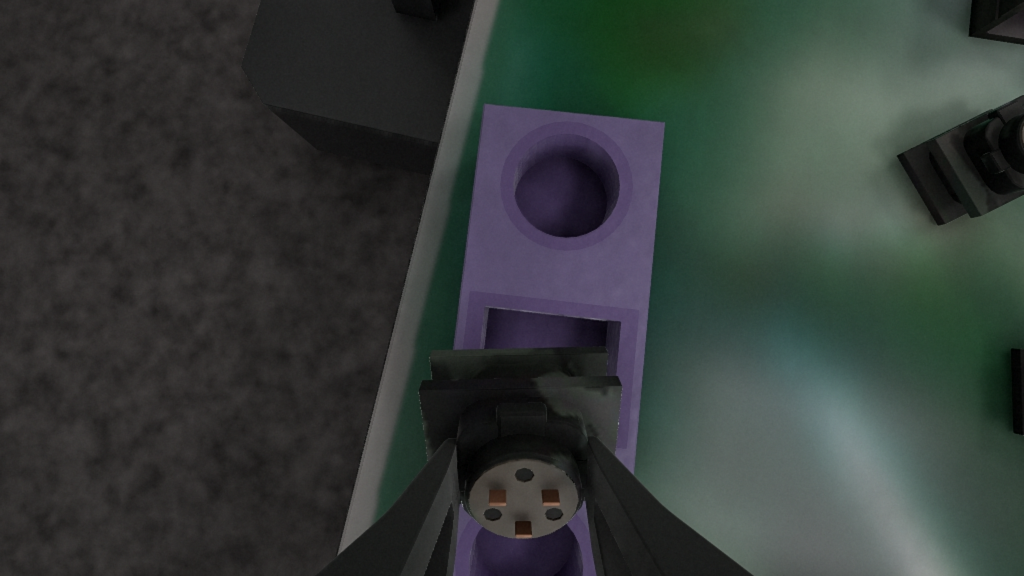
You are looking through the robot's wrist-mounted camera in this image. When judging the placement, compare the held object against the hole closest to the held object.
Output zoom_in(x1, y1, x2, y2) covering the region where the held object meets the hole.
zoom_in(270, 166, 680, 576)
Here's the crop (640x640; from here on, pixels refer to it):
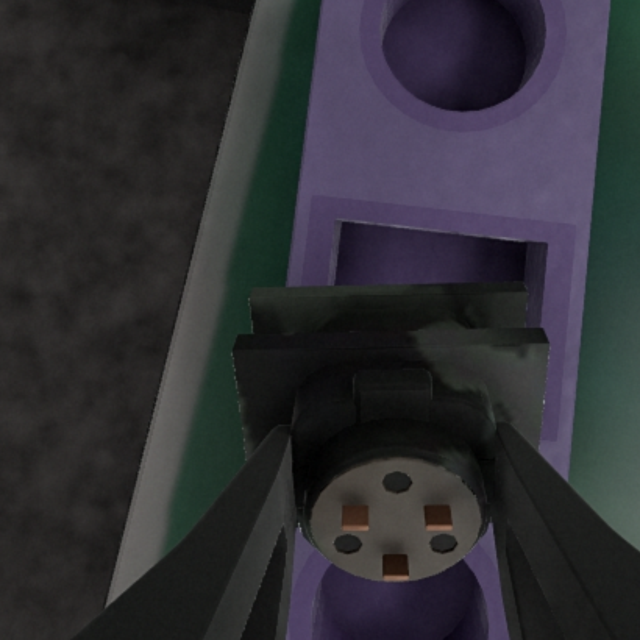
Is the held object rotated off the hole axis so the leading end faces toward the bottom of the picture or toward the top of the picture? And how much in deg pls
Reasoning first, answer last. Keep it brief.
Leading end at [389, 370]
30 mm back along its center line: [394, 492]
If it were straight, that would be at [390, 409]
The difference has a component of 90.2 px toward the bottom of the picture
At about 6.52 px/mm, that's 90.2 / 6.52 = 13.8 mm
Its rear end leans asin(13.8 / 30) = 27° that way, so its leading end points toward the top of the picture
Answer: 27° up
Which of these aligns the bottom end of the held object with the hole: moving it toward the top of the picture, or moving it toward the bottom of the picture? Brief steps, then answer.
Leading end at [389, 370], hole at [432, 315]
Gap along the axis ≈ 29.0 mm
Pushed straight in, it lands at [388, 346]
Its miss has a component of 30.8 px toward the bottom of the picture
Scale that way ≈ 4.06 px/mm
Offset = 30.8 / 4.06 = 7.6 mm
Answer: up
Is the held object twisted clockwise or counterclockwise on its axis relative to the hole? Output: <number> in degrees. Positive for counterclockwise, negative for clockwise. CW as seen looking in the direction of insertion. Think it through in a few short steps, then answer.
Across its leading end, its midline runs from [261, 373] to [517, 367]
Matched to the hole, that would run from [261, 359] to [514, 381]
So it's rolled about 8° counterclockwise
Answer: +8
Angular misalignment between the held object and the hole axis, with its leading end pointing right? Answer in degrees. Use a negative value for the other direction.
-1
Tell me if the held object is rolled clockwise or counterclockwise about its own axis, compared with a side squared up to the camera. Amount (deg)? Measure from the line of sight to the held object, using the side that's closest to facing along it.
1° clockwise
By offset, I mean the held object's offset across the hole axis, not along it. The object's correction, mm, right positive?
10.9 mm
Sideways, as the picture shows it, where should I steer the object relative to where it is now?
Further right
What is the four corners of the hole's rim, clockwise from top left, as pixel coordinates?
[335, 218], [548, 242], [532, 416], [314, 390]
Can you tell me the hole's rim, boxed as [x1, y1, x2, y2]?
[314, 218, 548, 416]
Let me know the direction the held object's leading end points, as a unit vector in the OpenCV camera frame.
[-0.01, -0.39, 0.92]
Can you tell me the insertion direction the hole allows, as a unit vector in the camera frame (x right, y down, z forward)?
[0.01, 0.08, 1.00]
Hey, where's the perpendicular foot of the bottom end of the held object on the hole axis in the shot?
[442, 332]
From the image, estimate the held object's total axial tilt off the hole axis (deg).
27
